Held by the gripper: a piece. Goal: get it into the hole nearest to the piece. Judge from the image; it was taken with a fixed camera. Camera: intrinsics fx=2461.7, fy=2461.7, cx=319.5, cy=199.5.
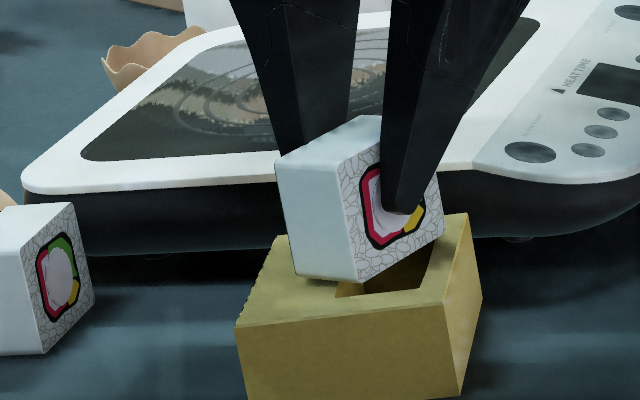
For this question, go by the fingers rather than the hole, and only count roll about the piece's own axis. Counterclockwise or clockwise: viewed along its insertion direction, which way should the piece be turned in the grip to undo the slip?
It should be turned counterclockwise in the grip.

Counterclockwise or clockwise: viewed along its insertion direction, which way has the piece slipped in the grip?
It has slipped clockwise in the grip.

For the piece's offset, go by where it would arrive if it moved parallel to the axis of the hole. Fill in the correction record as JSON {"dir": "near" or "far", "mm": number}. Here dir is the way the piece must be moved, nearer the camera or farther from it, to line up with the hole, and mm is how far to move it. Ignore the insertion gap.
{"dir": "near", "mm": 4.6}

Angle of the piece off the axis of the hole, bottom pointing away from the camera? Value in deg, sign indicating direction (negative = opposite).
-1

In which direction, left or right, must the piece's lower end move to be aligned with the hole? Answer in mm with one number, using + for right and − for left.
2.9

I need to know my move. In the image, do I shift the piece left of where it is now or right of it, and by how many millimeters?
Right of it, 2.9 mm

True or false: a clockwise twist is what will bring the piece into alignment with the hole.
False

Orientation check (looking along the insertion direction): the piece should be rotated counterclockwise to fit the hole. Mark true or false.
True

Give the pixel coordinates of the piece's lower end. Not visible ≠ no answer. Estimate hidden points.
[372, 255]

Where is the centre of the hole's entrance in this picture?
[386, 264]

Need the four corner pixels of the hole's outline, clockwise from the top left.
[353, 243], [437, 232], [421, 288], [332, 298]

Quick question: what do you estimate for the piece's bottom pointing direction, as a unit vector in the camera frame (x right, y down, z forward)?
[0.18, 0.94, 0.30]

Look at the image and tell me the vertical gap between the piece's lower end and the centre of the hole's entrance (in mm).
1.3 mm

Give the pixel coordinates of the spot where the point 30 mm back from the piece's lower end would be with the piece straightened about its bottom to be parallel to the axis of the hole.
[350, 142]

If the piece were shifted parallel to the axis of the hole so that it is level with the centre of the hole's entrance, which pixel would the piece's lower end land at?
[373, 260]
